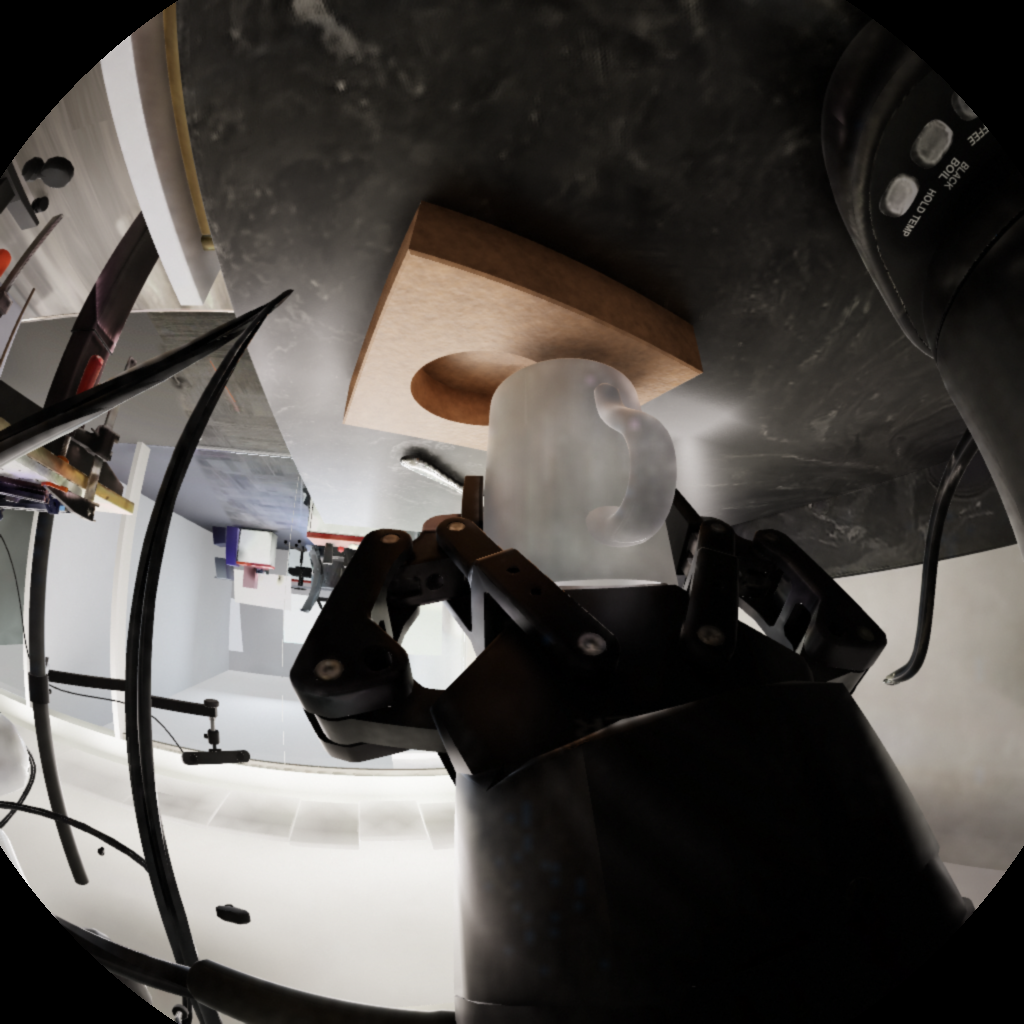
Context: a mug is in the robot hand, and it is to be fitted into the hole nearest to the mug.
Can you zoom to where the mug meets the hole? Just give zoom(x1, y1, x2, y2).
zoom(290, 150, 870, 730)
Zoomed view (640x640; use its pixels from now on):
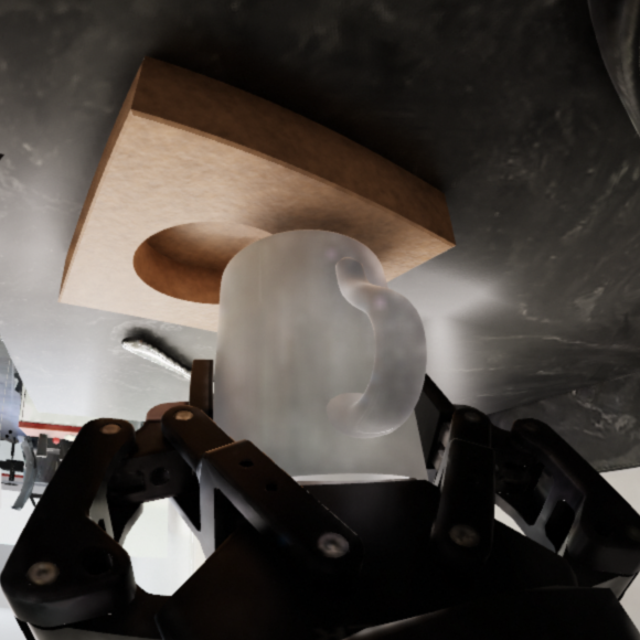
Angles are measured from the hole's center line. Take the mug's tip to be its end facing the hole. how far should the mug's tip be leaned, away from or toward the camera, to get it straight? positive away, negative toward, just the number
-8°
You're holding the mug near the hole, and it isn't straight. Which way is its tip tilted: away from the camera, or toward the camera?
away
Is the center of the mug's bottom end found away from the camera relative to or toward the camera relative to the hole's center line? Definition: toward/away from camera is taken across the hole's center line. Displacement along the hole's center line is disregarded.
Toward
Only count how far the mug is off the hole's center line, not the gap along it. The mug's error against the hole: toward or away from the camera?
Toward
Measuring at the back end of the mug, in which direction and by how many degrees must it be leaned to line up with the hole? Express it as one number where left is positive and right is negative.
+2°
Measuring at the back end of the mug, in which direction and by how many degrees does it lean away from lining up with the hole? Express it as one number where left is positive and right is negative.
-2°
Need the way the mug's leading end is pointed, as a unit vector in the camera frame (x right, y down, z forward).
[-0.01, -0.93, 0.37]
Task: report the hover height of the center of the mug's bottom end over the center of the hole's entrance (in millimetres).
11 mm
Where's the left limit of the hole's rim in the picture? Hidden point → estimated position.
(135, 271)
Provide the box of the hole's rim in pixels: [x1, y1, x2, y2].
[132, 221, 299, 304]
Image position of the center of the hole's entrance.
(216, 269)
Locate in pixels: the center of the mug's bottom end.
(302, 280)
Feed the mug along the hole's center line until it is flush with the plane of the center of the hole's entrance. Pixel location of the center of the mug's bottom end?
(301, 258)
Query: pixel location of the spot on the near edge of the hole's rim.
(208, 221)
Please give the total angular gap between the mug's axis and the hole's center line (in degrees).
8 degrees
